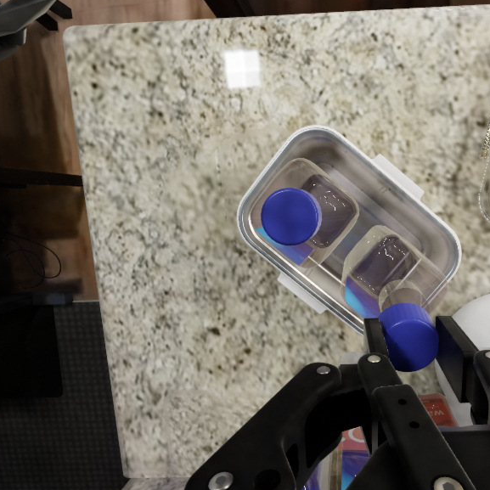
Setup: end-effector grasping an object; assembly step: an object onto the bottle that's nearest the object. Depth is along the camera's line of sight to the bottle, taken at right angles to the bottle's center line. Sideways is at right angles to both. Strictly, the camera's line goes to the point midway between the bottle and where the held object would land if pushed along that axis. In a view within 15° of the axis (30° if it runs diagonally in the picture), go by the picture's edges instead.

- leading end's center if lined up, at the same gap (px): (406, 313)
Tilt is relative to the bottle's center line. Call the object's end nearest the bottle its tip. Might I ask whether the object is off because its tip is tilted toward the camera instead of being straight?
Yes
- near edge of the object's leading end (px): (392, 305)
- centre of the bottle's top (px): (405, 311)
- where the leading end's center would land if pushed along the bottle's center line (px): (402, 326)
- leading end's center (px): (403, 329)
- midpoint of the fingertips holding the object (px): (407, 336)
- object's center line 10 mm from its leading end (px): (407, 339)
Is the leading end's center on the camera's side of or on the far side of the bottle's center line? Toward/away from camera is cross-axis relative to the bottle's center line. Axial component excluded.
far side
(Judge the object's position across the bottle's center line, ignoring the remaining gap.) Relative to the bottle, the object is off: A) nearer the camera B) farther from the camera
B
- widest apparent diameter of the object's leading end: 59 px
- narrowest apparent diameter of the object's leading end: 51 px
